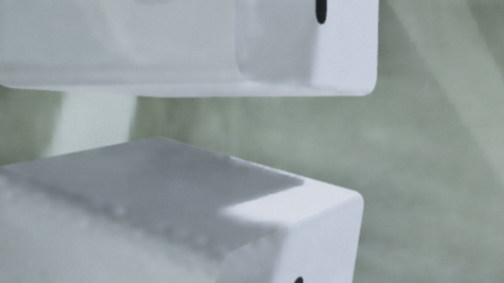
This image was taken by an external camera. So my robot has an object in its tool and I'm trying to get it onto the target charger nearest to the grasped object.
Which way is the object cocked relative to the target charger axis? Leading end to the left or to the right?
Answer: Right
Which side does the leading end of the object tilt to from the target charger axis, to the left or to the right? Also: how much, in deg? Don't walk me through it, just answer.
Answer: Right, 5°
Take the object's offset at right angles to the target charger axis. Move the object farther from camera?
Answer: No
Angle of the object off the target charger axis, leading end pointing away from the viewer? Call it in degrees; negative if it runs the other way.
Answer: -12
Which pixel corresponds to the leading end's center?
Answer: [193, 91]
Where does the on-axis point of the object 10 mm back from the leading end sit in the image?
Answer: [194, 23]
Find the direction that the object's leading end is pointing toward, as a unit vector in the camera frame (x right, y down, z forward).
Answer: [-0.01, 1.00, 0.06]
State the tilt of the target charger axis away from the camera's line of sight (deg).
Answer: 73°
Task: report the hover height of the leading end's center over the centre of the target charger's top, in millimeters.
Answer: 13 mm
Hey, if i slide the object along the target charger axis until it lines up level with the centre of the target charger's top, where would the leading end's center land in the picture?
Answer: [186, 177]
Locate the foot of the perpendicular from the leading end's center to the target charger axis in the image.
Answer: [192, 93]
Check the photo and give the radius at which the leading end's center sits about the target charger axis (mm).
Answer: 1 mm
